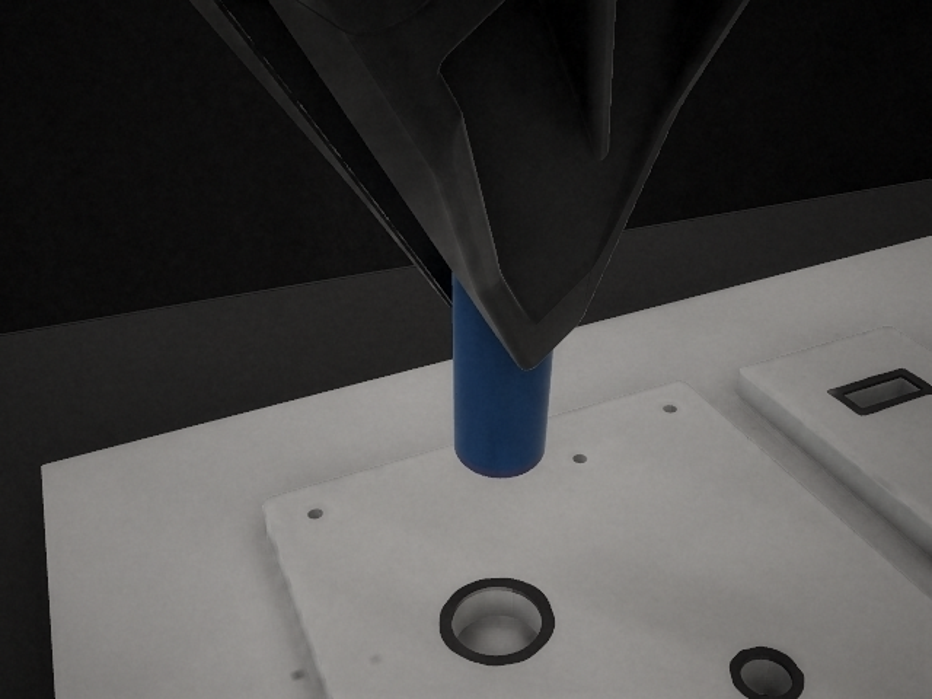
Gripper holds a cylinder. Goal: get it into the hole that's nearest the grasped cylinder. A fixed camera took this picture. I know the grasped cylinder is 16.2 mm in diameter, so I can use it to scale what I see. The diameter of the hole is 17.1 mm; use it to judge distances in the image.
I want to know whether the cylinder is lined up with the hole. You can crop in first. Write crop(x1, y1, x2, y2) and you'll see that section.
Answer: crop(180, 130, 740, 690)
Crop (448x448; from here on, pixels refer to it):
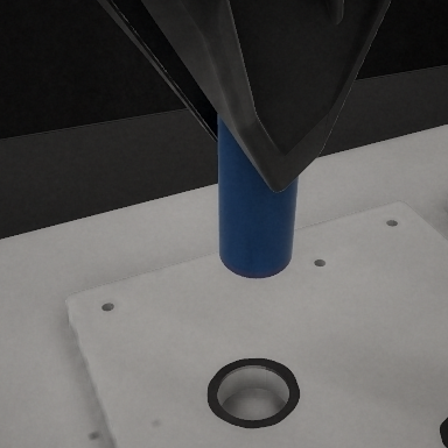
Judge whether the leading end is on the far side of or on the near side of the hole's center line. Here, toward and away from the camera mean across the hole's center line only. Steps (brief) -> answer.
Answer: Leading end at (255, 252), hole at (253, 391)
Gap along the axis ≈ 35.9 mm
Pushed straight in, it lands at (259, 369)
Its miss has a component of 21.9 px to the far side
Scale that way ≈ 3.1 px/mm
Offset = 21.9 / 3.1 = 7.1 mm
Answer: Far side
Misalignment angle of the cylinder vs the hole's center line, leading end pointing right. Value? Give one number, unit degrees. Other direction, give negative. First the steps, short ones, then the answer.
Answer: Leading end at (255, 252)
20 mm back along its center line: (258, 185)
If it were straight, that would be at (253, 175)
The difference has a component of 4.6 px right
At about 4.88 px/mm, that's 4.6 / 4.88 = 0.9 mm
Its tail end leans asin(0.9 / 20) = 3° that way, so its leading end points left
Answer: -3
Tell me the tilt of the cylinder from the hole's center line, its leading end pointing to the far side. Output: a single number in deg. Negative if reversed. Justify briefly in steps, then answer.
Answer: If it were straight, the cylinder would be seen about 53° from end-on
It's seen about 43° from end-on
Its tail end leans 53 - 43 = 10° to the near side, so its leading end points to the far side
Answer: 10
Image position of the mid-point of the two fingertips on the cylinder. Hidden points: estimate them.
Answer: (266, 142)
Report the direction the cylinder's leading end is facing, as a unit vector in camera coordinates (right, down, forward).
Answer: [0.00, 0.74, 0.67]
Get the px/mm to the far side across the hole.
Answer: 3.2
